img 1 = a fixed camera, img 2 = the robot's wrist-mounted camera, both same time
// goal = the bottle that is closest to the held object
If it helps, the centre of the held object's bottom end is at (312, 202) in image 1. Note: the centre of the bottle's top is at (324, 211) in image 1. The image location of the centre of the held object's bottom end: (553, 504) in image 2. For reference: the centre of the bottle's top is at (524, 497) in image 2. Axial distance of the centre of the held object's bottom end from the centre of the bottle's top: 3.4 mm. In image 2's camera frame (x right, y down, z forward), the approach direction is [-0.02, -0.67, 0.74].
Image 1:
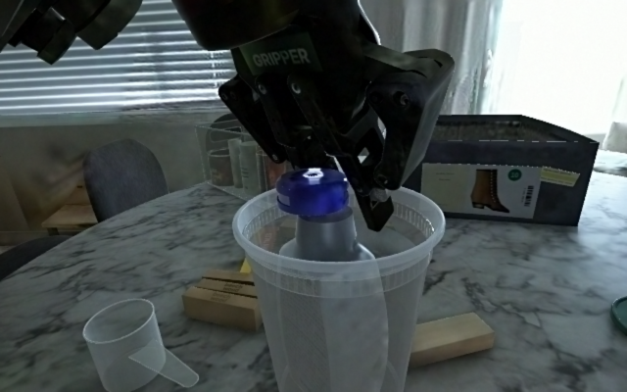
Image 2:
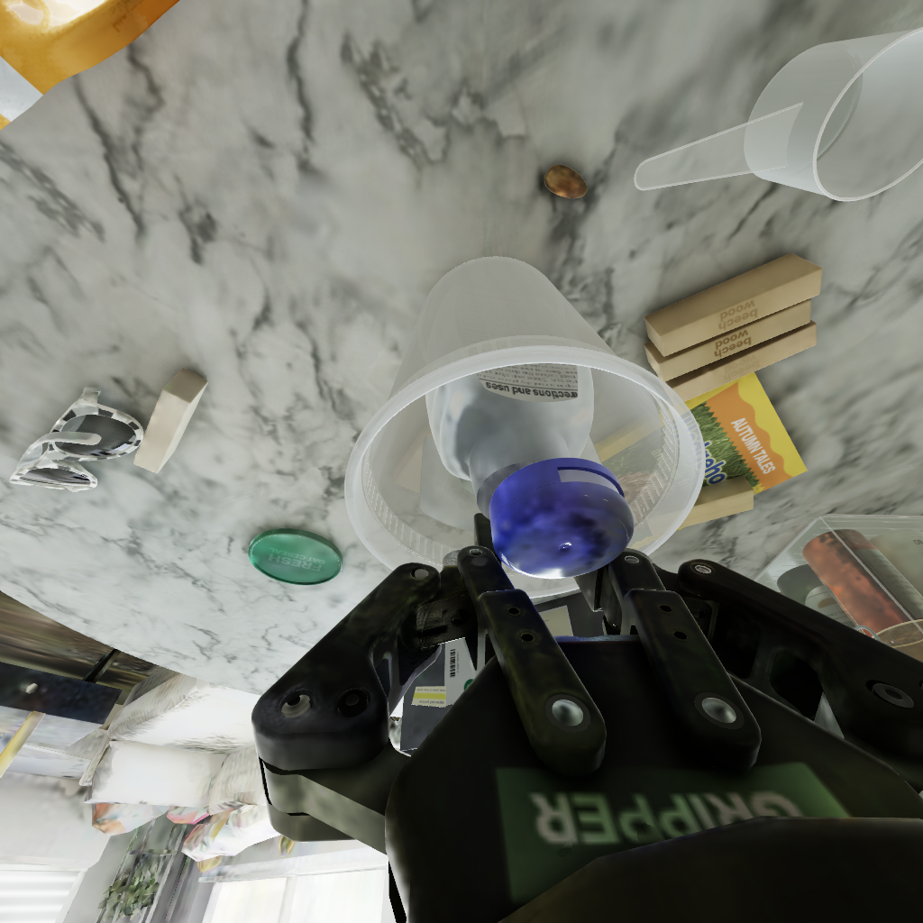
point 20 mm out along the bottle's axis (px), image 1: (323, 176)
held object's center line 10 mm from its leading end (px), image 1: (312, 185)
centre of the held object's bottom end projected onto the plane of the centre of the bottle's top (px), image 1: (313, 207)
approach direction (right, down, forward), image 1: [0.04, 0.94, 0.35]
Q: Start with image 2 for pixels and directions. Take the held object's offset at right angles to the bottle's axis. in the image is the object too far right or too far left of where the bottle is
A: too far right
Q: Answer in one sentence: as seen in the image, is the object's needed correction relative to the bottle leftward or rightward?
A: Its needed correction is leftward.
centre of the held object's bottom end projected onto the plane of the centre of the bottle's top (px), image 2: (551, 496)
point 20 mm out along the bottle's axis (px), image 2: (534, 550)
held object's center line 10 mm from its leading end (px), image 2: (560, 531)
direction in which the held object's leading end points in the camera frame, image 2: [-0.03, -0.68, 0.73]
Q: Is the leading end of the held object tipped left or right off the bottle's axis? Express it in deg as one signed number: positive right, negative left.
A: -0.3
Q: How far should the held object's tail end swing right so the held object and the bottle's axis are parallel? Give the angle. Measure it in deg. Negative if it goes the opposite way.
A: -0.3
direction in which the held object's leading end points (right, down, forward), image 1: [0.04, 0.94, 0.33]
